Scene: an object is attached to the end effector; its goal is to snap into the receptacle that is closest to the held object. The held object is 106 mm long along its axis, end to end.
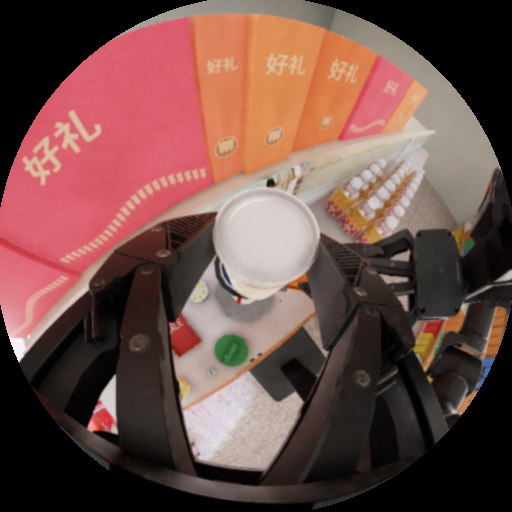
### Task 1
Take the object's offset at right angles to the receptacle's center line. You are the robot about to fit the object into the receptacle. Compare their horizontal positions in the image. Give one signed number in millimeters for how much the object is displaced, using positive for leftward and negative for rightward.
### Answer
-9.1 mm

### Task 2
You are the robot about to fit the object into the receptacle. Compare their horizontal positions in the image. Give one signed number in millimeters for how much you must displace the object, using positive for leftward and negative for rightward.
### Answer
+9.1 mm

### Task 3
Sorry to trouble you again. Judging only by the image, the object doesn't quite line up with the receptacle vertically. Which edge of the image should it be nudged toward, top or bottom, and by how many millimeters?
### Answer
Top, 10.1 mm

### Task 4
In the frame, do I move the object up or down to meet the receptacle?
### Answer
up

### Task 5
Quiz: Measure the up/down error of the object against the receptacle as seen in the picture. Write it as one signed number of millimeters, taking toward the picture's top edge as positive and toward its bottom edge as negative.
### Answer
-10.1 mm
